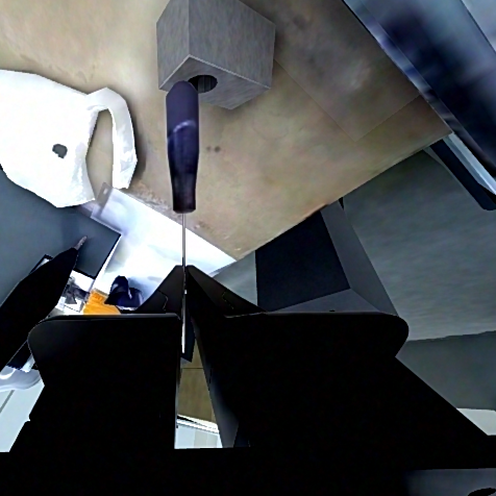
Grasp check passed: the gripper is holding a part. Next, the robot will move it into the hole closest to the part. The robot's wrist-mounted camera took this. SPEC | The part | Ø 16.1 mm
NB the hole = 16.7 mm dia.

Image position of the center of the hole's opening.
(201, 84)

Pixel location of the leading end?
(182, 87)

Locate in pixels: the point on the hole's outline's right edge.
(217, 83)

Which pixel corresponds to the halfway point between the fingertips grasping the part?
(182, 274)

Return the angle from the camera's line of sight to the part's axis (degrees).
59.9

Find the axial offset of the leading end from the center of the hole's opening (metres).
0.0066

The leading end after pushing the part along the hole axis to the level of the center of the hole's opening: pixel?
(181, 70)

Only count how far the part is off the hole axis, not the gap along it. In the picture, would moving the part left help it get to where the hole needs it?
No

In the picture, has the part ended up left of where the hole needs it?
Yes

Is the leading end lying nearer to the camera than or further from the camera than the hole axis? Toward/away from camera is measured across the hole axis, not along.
Nearer

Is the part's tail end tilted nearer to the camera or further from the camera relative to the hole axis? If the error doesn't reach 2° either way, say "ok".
Nearer

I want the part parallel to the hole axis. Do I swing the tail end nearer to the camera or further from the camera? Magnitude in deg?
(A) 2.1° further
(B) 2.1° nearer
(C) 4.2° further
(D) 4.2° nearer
C

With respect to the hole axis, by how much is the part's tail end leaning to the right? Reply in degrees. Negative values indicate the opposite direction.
+0.5
